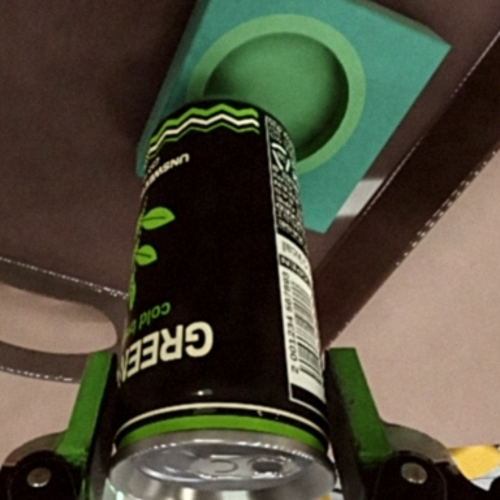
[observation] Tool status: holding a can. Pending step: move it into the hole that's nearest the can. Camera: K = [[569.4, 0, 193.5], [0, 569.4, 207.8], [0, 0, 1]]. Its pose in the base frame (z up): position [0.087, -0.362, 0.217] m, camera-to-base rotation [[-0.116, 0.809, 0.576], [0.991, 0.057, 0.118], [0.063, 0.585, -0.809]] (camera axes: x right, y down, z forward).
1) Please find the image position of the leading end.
(220, 141)

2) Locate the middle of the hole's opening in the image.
(275, 105)

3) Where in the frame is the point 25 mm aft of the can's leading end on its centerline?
(220, 189)

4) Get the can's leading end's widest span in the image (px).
118

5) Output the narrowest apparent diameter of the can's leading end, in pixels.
89

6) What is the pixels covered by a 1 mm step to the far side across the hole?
2.4

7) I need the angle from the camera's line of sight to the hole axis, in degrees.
28

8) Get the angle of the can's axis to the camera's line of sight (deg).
41

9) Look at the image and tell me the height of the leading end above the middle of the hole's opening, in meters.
0.006

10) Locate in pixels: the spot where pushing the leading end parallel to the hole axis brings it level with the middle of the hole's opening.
(218, 133)

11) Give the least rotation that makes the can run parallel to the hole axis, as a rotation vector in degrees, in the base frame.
[-4, -12, 0]

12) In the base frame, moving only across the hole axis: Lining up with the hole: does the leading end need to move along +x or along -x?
-x

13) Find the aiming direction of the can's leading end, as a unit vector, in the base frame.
[-0.21, 0.07, -0.97]

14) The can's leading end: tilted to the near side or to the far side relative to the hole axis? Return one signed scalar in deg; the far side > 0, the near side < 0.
-10

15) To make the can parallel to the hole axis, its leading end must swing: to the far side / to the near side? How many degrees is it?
10 deg to the far side

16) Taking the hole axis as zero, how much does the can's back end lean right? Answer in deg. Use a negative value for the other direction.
-9

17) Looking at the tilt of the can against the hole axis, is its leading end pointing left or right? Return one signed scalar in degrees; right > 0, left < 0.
9

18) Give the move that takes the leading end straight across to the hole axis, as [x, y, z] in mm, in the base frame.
[-13.3, 19.4, 0.0]

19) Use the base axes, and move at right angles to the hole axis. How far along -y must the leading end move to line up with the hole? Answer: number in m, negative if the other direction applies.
-0.019

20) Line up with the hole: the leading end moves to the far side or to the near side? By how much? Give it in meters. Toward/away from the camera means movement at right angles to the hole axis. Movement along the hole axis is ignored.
0.004 m to the near side

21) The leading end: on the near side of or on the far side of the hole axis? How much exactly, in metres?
0.004 m to the far side

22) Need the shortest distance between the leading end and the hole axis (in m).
0.024
